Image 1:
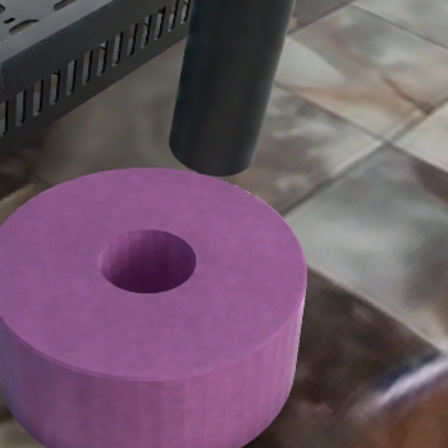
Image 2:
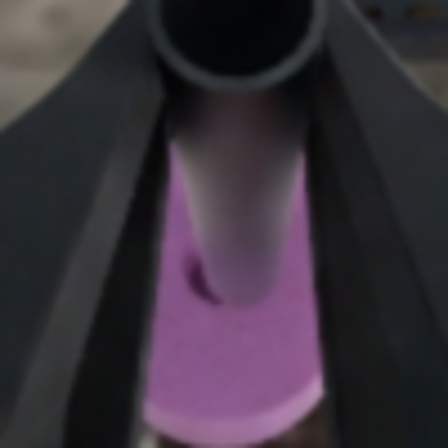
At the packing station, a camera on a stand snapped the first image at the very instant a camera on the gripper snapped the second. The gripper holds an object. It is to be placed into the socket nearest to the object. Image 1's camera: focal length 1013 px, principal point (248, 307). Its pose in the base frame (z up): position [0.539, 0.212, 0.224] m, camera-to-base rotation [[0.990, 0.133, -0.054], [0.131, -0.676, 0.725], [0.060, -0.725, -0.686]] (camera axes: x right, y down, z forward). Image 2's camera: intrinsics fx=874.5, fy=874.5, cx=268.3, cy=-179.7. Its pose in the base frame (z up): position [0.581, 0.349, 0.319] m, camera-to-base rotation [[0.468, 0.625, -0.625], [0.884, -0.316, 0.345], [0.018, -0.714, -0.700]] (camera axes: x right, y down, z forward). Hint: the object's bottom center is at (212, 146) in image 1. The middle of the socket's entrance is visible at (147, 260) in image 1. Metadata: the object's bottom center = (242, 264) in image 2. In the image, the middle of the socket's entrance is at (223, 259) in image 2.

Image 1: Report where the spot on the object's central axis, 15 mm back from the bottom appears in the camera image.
(225, 86)
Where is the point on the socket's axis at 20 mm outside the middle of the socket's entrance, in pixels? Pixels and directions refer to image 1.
(146, 189)
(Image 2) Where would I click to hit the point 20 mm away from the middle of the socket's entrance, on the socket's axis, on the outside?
(222, 229)
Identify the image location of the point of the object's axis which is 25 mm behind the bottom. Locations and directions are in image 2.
(241, 242)
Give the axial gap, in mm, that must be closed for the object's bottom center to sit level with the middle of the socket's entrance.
34 mm
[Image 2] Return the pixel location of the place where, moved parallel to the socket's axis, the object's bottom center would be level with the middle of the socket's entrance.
(242, 311)
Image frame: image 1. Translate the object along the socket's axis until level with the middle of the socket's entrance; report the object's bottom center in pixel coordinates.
(206, 271)
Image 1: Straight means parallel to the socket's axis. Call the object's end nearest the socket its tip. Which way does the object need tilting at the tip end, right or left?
Right
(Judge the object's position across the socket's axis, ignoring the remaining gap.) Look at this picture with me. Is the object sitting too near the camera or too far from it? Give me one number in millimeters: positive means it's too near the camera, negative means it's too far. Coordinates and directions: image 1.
+4 mm
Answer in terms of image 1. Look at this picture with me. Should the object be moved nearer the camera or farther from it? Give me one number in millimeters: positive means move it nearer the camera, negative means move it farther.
-4 mm
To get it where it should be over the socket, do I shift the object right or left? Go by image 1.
left
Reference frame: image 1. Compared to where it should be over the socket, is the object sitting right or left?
right
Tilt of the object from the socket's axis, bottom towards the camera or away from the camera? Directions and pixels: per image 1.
away
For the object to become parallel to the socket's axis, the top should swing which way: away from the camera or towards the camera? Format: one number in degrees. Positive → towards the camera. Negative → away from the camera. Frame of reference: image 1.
-6
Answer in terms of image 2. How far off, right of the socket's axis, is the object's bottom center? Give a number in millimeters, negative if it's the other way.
+5
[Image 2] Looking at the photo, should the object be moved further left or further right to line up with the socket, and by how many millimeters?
Further left, 5 mm
